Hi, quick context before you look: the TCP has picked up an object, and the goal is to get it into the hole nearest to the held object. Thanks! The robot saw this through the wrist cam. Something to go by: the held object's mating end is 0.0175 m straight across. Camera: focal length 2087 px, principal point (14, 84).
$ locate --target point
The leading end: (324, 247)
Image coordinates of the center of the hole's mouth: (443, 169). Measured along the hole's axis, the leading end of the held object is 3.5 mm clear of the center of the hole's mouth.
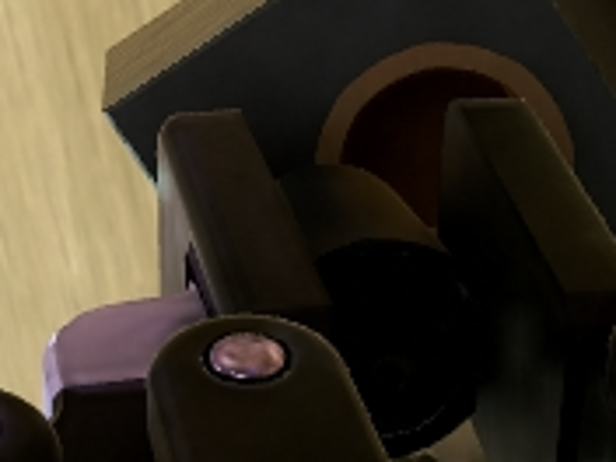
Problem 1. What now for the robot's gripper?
Tilt the object's rear end 5.6° to the left and 6.7° toward the top of the picture, pivoting on its leading end. Move the object 11 mm to the right and 6 mm toward the top of the picture. Then slide it straight in.
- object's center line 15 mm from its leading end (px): (358, 313)
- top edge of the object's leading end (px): (328, 161)
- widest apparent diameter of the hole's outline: 211 px
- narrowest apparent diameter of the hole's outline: 200 px
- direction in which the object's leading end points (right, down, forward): [-0.04, -0.28, 0.96]
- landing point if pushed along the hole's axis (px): (320, 237)
